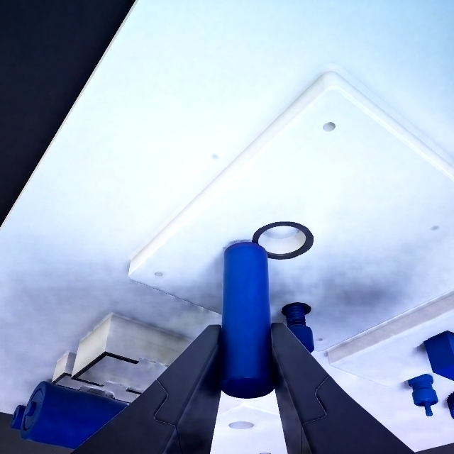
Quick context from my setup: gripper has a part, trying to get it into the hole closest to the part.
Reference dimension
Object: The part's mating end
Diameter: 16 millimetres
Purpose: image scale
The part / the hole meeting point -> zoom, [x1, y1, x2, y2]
[110, 200, 350, 440]
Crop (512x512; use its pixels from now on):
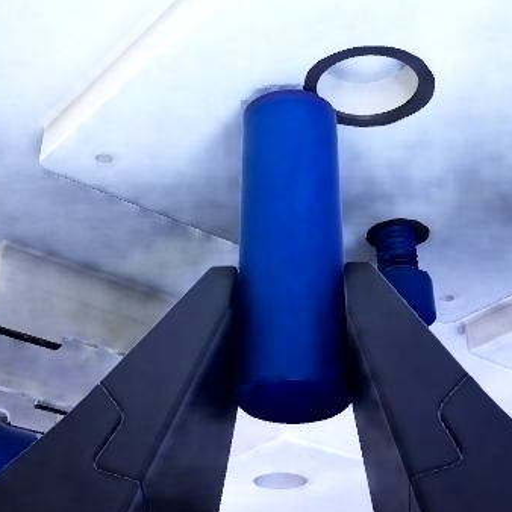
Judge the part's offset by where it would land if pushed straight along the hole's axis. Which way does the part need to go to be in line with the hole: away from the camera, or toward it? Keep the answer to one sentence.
It needs to go toward the camera.
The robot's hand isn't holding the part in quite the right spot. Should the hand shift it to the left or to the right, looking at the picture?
It should shift it to the right.
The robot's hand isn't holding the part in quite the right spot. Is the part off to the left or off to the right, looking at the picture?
It's off to the left.
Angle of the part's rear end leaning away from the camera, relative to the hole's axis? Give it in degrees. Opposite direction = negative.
-1.2
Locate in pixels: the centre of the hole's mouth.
[367, 88]
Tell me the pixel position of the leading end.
[289, 117]
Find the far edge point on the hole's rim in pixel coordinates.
[367, 119]
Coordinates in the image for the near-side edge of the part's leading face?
[286, 87]
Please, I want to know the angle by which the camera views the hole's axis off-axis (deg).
51.7°
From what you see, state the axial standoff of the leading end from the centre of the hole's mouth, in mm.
2 mm
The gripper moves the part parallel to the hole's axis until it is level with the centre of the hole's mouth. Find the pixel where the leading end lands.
[288, 105]
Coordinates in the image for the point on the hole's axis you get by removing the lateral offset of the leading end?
[368, 100]
